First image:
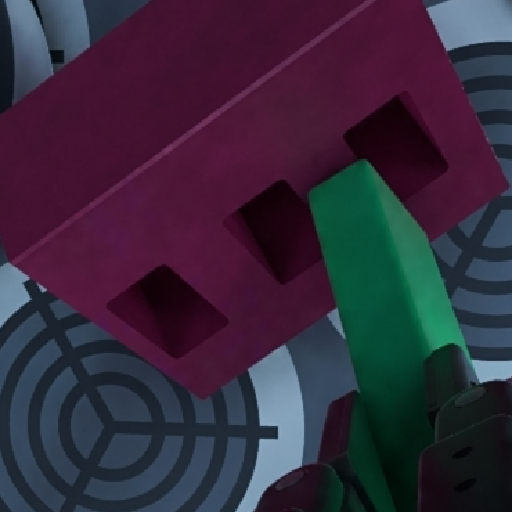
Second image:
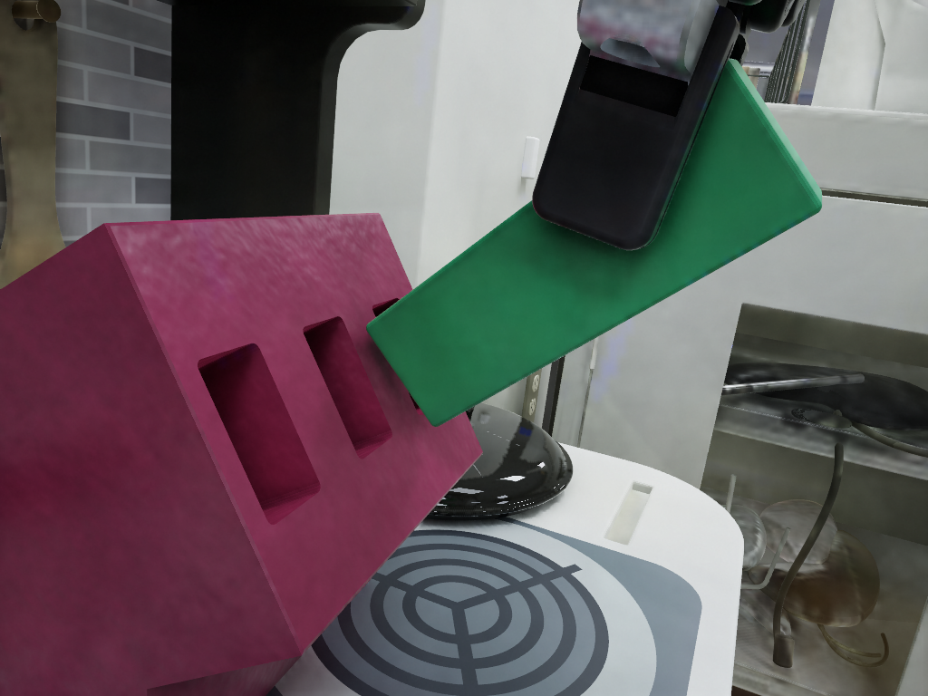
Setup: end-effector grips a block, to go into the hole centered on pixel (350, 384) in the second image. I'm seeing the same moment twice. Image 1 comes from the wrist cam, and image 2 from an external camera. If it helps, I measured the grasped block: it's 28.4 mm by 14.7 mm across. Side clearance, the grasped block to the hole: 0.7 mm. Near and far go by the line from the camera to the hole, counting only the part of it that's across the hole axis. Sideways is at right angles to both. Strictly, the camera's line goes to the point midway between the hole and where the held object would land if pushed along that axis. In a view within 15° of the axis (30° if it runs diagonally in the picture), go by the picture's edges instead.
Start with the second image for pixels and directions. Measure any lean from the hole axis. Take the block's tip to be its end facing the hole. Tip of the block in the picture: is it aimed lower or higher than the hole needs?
lower

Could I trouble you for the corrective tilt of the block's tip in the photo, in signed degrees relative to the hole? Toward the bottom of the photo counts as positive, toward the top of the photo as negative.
-9°

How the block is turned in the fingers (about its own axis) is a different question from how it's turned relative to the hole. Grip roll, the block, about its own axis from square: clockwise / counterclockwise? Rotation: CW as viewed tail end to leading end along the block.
counterclockwise

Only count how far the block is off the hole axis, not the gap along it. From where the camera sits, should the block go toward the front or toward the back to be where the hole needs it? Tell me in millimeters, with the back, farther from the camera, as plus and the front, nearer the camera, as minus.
-18.1 mm

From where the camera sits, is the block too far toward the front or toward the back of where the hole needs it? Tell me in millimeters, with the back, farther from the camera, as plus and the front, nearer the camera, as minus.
+18.1 mm

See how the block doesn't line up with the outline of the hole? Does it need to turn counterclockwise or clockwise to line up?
clockwise

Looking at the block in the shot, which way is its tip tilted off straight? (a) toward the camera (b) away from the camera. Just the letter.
b
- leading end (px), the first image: (367, 212)
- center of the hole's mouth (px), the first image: (282, 235)
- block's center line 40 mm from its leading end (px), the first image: (411, 351)
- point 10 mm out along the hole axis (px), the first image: (301, 266)
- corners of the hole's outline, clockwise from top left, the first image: (219, 222), (282, 176), (339, 246), (282, 286)
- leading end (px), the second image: (413, 367)
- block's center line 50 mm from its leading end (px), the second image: (582, 257)
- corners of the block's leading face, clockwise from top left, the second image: (361, 327), (395, 308), (460, 404), (432, 431)
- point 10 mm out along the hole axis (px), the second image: (387, 369)
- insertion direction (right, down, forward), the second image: [-0.86, 0.34, 0.39]
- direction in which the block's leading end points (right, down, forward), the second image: [-0.70, 0.45, 0.56]
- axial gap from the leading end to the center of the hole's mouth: 6.3 mm
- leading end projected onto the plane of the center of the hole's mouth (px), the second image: (391, 376)
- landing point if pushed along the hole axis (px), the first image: (355, 193)

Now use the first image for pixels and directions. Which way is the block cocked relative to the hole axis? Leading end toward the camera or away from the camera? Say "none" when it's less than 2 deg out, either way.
away

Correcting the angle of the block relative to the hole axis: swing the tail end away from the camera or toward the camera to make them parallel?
away

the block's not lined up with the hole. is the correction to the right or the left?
to the left

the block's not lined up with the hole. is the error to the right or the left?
to the right
